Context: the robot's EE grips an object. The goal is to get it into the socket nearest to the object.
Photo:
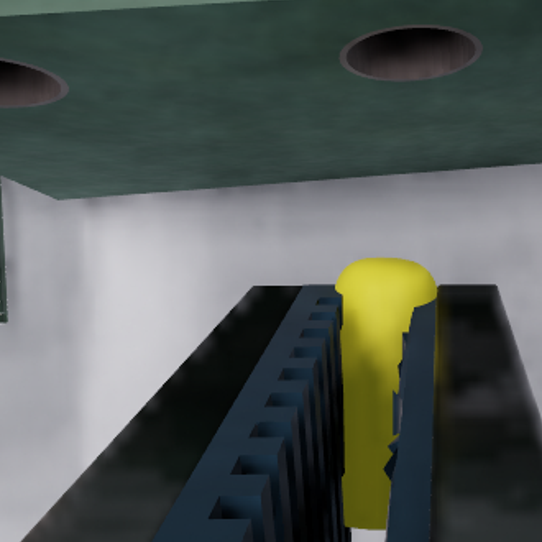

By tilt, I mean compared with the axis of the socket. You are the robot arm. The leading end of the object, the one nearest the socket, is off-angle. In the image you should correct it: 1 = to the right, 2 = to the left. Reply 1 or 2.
2

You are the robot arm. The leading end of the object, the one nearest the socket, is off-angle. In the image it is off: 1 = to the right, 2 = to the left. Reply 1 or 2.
1

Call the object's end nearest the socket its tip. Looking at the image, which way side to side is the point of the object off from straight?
Right

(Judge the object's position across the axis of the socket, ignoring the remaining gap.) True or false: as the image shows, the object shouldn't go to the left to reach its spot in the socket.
True

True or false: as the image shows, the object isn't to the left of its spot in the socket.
False

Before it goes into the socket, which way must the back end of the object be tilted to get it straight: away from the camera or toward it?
The back end must be tilted 12.1° toward the camera.

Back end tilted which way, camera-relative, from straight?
Away from the camera.
